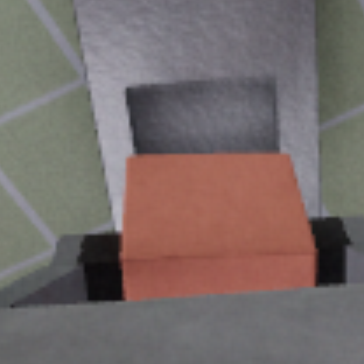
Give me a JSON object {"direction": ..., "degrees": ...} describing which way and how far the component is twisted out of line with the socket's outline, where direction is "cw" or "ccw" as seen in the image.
{"direction": "cw", "degrees": 4}
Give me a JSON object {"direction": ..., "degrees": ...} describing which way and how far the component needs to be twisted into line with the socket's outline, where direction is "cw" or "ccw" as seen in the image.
{"direction": "ccw", "degrees": 4}
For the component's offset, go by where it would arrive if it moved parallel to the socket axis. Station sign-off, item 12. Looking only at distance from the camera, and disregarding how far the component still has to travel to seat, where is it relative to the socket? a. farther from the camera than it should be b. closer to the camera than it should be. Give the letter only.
b
